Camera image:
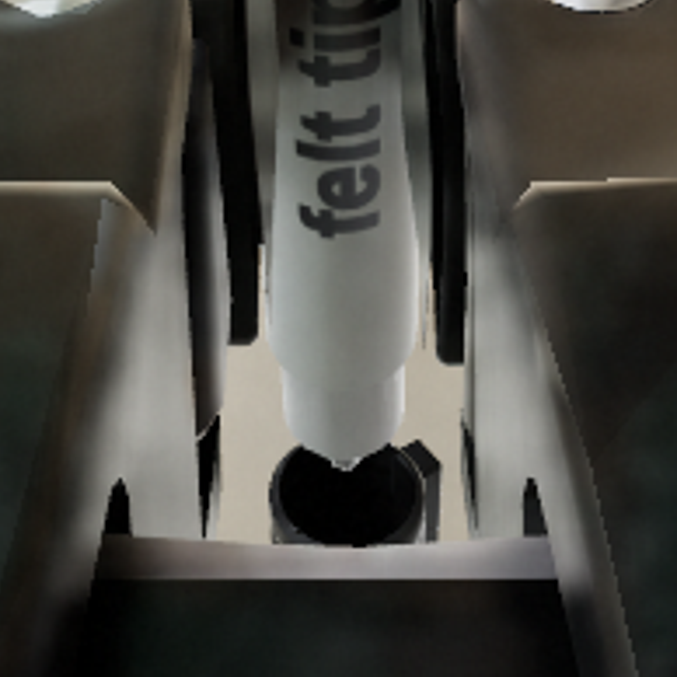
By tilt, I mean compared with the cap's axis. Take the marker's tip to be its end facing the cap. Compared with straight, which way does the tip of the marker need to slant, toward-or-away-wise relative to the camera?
Toward the camera

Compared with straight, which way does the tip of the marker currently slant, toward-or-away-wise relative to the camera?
Away from the camera
